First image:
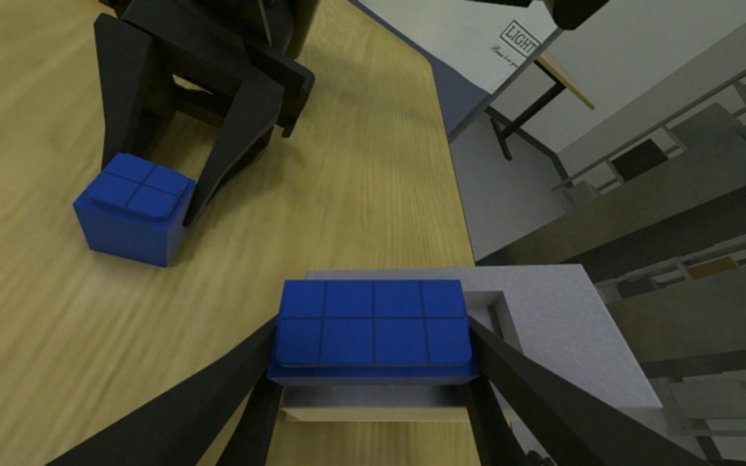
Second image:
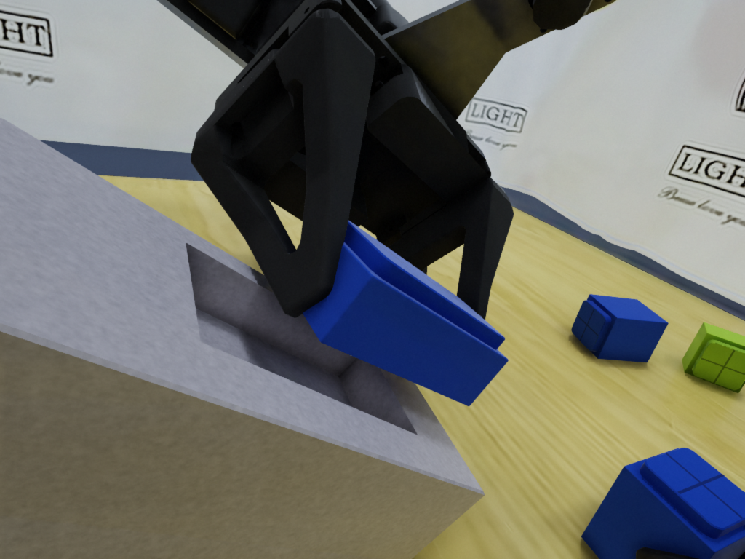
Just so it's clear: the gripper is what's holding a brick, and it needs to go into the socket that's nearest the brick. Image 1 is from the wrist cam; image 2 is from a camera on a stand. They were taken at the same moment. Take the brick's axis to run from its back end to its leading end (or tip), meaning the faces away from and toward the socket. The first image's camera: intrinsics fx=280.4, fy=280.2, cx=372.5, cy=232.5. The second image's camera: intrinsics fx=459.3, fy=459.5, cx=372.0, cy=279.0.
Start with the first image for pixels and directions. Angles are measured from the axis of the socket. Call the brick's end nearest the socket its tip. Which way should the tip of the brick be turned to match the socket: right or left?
Right

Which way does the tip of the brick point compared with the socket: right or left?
Left

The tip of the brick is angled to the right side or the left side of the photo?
It is angled to the left side.

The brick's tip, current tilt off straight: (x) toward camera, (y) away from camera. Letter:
y

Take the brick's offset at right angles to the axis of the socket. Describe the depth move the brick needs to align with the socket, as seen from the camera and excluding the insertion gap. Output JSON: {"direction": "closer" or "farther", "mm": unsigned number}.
{"direction": "farther", "mm": 9.0}

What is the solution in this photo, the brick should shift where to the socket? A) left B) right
B

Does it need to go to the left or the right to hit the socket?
right

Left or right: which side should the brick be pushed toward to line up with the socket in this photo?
right
